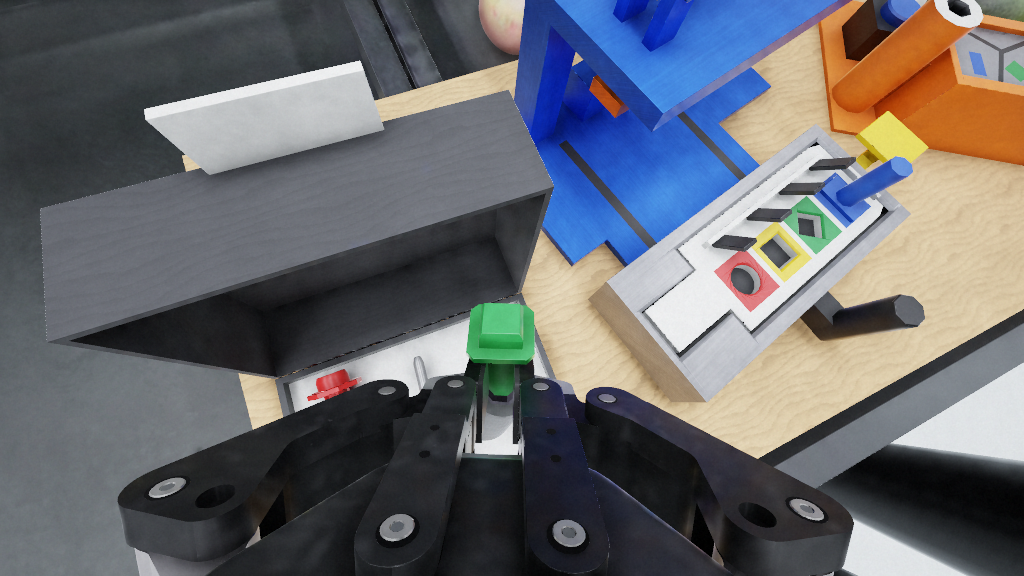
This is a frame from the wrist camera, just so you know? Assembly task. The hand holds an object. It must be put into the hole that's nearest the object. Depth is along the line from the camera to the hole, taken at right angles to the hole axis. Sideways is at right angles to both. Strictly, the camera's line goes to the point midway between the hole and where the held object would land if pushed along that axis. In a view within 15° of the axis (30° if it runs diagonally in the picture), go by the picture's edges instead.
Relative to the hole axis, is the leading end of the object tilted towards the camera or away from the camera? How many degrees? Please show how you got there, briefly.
Leading end at (501, 381)
30 mm back along its center line: (501, 344)
If it were straight, that would be at (517, 354)
The difference has a component of 2.0 px away from the camera
At about 2.46 px/mm, that's 2.0 / 2.46 = 0.8 mm
Its rear end leans asin(0.8 / 30) = 2° that way, so its leading end points towards the camera
Final answer: 2° towards
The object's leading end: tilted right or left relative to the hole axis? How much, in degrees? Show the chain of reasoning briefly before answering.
Leading end at (501, 381)
30 mm back along its center line: (501, 344)
If it were straight, that would be at (517, 354)
The difference has a component of 18.8 px left
At about 2.72 px/mm, that's 18.8 / 2.72 = 6.9 mm
Its rear end leans asin(6.9 / 30) = 13° that way, so its leading end points right
Final answer: 13° right
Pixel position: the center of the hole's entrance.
(501, 383)
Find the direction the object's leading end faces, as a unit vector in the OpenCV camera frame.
[-0.02, 0.65, 0.76]
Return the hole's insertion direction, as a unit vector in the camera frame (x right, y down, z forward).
[-0.21, 0.53, 0.82]
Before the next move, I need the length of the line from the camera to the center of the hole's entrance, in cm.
17.4 cm
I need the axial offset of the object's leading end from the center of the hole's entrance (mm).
2.5
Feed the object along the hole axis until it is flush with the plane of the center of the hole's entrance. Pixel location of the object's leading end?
(500, 383)
